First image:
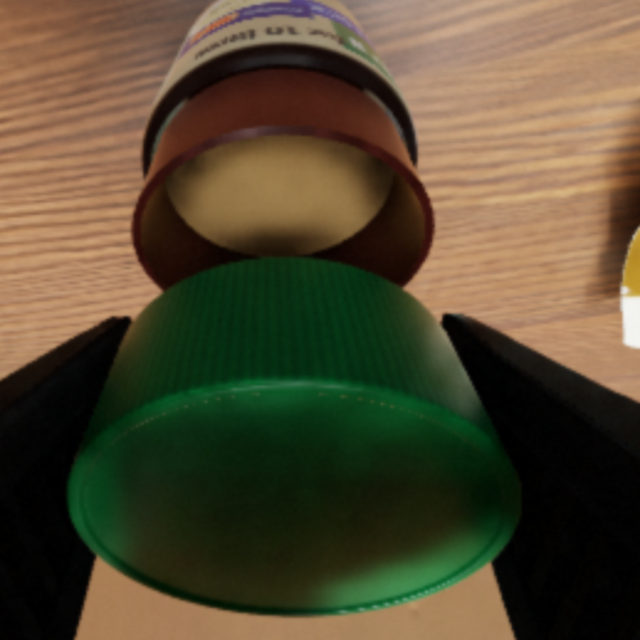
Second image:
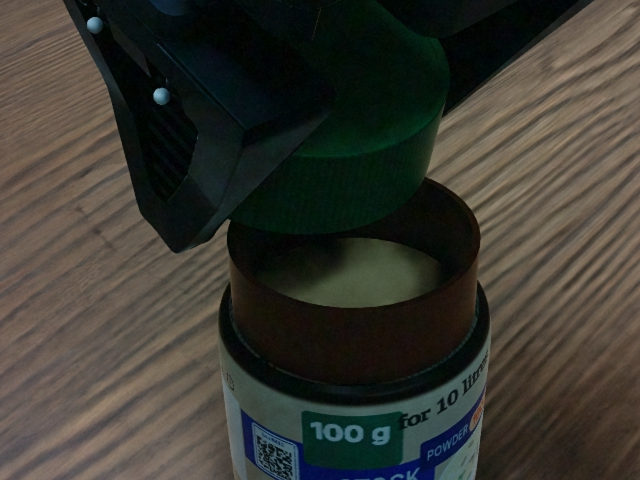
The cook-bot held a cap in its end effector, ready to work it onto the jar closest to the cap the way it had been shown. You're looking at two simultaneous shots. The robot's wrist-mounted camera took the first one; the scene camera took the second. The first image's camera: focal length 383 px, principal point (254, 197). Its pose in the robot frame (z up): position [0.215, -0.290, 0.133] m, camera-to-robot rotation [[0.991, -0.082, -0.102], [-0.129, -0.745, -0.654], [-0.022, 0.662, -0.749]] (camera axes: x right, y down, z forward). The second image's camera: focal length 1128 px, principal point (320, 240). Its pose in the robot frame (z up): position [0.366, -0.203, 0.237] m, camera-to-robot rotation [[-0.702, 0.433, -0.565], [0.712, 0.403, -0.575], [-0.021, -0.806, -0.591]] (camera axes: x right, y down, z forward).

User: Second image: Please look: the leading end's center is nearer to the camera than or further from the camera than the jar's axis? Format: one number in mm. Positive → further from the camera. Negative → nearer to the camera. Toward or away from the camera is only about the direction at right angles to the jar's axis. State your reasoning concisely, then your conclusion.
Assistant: The second image: leading end at (289, 128), jar at (353, 231)
The first image: leading end at (282, 392), jar at (280, 252)
Let g be the gap along the axis, d the offset away from the second image's camera, and s the offset to the right in the second image
s ≈ -14.3 mm
In the second image it looks 24.4 mm out along the axis: 0.81 g + 0.59 d + 0.02 s = 24.4
In the first image it looks -0.6 mm across the axis (right is positive): -0.66 d - 0.75 s = -0.6
Solving: g = 18.0 mm, d = 17.2 mm
Answer: 17.2
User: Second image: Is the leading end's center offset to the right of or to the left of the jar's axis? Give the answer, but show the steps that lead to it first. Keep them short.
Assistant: Leading end at (289, 128), jar at (353, 231)
Gap along the axis ≈ 18.1 mm
Pushed straight on, it lands at (292, 192)
Its miss has a component of 59.7 px to the left
Scale that way ≈ 4.18 px/mm
Offset = 59.7 / 4.18 = 14.3 mm
Answer: left
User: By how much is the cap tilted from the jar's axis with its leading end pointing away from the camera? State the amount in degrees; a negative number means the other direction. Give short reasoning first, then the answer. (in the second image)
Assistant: If it were straight, the cap would be seen about 59° from end-on
It's seen about 48° from end-on
Its back end leans 59 - 48 = 11° nearer to the camera, so its leading end points further from the camera
Answer: 11
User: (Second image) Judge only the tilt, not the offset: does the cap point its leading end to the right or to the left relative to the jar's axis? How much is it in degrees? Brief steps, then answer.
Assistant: Leading end at (289, 128)
20 mm back along its center line: (300, 62)
If it were straight, that would be at (286, 52)
The difference has a component of 14.1 px to the right
At about 4.46 px/mm, that's 14.1 / 4.46 = 3.2 mm
Its back end leans asin(3.2 / 20) = 9° that way, so its leading end points to the left
Answer: 9° left
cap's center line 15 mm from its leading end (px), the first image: (286, 472)
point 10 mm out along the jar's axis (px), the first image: (281, 295)
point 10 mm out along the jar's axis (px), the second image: (353, 196)
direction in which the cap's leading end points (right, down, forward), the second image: [-0.14, 0.67, 0.73]
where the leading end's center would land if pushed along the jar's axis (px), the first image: (280, 313)
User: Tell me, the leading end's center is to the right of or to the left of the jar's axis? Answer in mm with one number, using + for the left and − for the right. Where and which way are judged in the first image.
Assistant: 0.5
